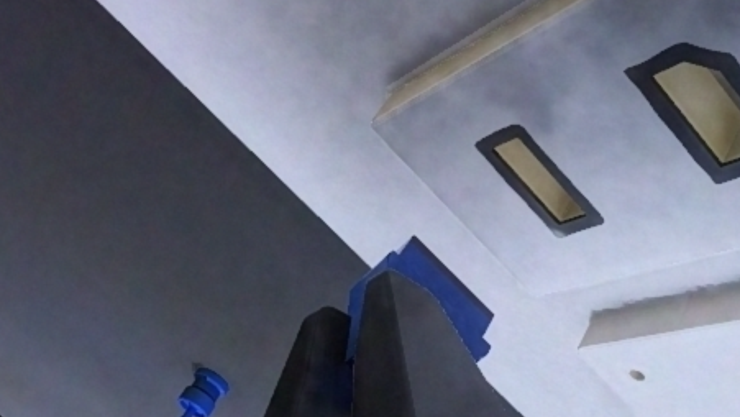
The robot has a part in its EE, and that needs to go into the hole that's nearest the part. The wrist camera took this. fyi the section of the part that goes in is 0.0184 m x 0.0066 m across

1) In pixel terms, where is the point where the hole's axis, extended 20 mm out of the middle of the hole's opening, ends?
(489, 265)

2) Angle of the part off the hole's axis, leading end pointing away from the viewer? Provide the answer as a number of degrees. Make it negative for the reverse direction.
25.4

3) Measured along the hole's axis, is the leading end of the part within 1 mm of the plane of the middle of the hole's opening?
no

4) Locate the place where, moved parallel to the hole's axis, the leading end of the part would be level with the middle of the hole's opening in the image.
(515, 168)

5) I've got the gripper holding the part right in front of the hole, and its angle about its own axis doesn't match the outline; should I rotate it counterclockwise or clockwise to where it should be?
Rotate it 9.7° clockwise.

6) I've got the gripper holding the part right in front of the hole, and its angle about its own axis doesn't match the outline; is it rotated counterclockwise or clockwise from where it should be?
It's rotated 9.7° counterclockwise from where it should be.

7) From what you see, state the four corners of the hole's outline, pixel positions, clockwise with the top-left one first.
(489, 149), (517, 136), (588, 216), (558, 225)

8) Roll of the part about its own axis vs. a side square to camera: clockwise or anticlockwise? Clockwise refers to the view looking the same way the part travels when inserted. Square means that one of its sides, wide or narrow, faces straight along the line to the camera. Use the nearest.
clockwise

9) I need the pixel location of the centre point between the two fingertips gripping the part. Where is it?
(370, 307)

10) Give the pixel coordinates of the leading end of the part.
(441, 286)

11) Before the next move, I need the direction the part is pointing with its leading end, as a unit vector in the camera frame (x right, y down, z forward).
[0.35, -0.50, 0.79]

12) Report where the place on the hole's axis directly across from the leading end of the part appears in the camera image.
(467, 302)

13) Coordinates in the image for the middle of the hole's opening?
(538, 182)
